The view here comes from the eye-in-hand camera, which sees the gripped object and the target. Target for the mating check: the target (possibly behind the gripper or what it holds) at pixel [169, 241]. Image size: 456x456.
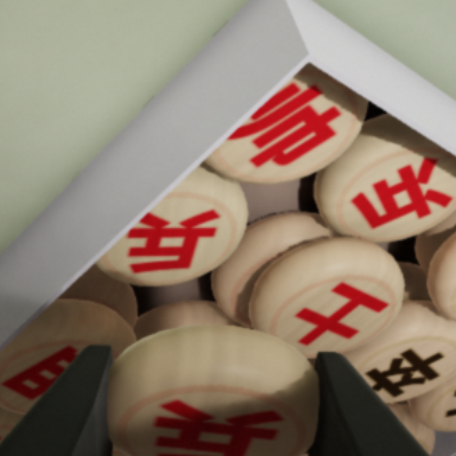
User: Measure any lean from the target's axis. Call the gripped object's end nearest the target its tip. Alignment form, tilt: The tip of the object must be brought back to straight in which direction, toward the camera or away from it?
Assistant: The tip must be brought back 2° toward the camera.
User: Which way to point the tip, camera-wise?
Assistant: Toward the camera.
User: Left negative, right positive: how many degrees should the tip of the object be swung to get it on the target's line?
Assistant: -12°
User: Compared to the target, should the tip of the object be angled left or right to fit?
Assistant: Left.
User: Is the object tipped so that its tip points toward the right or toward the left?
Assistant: Its tip points toward the right.
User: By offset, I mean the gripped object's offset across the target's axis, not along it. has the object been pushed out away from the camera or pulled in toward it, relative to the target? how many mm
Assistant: pulled in toward the camera, 14.1 mm
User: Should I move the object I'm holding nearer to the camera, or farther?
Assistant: I should move it farther.
